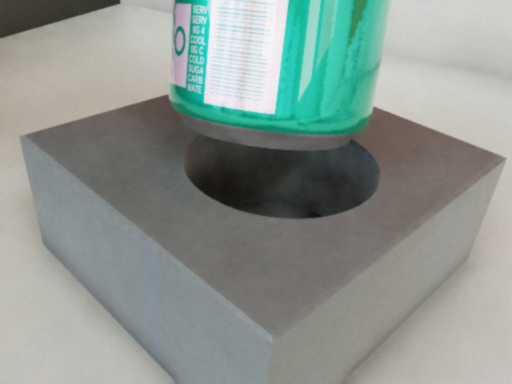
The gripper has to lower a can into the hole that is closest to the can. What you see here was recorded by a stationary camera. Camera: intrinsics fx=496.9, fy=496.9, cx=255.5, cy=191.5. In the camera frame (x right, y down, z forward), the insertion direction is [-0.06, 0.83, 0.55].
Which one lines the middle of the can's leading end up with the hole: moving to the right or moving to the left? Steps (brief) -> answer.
Lower end at (266, 131), hole at (281, 160)
Gap along the axis ≈ 8.2 mm
Pushed straight in, it lands at (264, 156)
Its miss has a component of 17.5 px to the left
Scale that way ≈ 3.35 px/mm
Offset = 17.5 / 3.35 = 5.2 mm
Answer: right

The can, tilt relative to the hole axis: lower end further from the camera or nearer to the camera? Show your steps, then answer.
If it were straight, the can would be seen about 64° from end-on
It's seen about 80° from end-on
Its top leans 80 - 64 = 16° further from the camera, so its lower end points nearer to the camera
Answer: nearer

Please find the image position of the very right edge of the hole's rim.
(379, 169)

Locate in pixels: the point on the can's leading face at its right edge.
(349, 141)

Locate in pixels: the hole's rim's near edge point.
(278, 217)

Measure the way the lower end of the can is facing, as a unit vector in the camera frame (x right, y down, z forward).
[-0.11, 0.95, 0.30]
